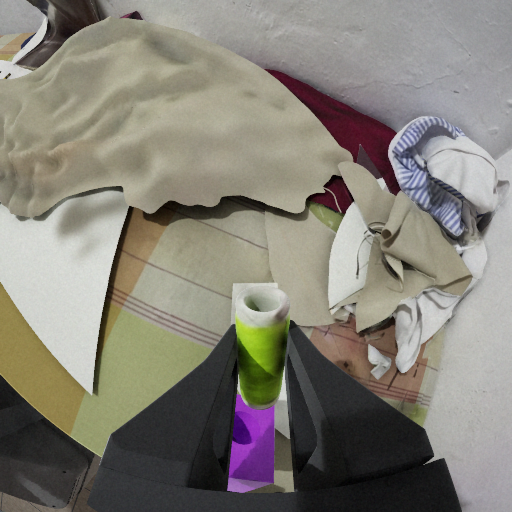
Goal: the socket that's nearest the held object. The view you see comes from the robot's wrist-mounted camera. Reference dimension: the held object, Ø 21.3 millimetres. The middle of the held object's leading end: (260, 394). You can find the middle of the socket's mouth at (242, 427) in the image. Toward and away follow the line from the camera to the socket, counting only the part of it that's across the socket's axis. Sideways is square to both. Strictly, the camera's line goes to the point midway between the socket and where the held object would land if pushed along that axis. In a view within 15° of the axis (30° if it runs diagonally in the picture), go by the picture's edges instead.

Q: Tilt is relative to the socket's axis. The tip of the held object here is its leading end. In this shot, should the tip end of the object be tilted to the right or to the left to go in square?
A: It should be tilted to the left.
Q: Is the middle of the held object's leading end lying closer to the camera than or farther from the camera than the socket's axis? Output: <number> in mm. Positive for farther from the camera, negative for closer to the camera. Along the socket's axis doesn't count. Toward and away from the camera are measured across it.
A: 9.0
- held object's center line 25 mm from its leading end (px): (261, 367)
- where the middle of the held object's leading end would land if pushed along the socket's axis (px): (244, 412)
